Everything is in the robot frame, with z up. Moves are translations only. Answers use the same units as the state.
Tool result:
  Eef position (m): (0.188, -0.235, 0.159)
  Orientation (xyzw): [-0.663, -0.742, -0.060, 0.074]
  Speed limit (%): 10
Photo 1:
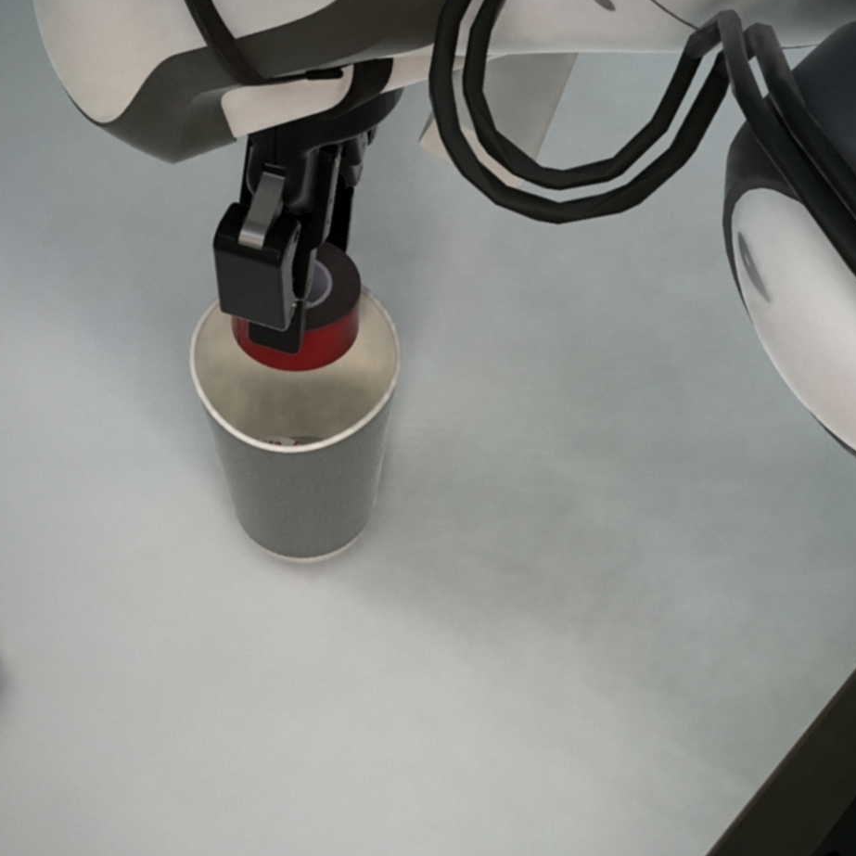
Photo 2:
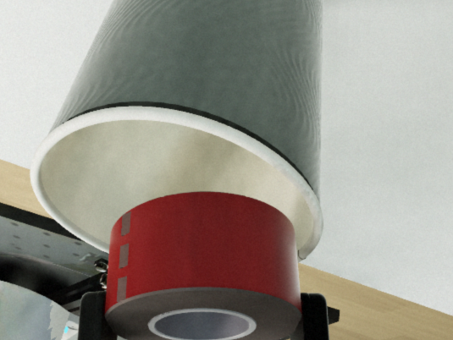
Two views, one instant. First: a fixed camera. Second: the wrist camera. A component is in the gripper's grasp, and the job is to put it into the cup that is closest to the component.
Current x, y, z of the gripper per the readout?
(0.188, -0.235, 0.159)
